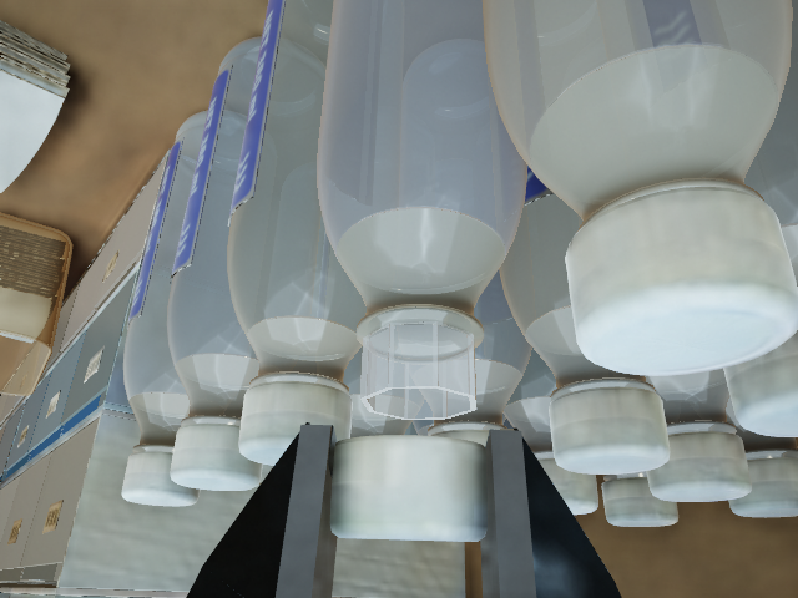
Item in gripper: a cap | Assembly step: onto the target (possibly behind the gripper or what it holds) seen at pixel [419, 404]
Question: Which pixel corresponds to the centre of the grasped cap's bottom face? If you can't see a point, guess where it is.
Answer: (409,447)
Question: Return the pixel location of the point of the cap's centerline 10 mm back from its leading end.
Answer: (408,496)
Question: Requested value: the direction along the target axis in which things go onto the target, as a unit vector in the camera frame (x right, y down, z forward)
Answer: [0.02, -0.89, 0.45]
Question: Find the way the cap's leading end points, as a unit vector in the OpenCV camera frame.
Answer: [0.03, -0.93, 0.37]
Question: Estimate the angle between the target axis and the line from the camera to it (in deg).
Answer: 73
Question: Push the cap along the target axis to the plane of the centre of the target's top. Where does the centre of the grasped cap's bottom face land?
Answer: (410,400)
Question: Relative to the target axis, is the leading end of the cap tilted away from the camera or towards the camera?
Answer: Towards
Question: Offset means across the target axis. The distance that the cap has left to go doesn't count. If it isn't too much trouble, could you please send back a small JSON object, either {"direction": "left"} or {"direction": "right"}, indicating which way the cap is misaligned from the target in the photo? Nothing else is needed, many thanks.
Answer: {"direction": "left"}
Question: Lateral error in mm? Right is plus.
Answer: -2.0 mm
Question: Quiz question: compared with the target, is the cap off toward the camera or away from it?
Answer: Toward it
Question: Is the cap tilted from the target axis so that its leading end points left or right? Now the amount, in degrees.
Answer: 0°
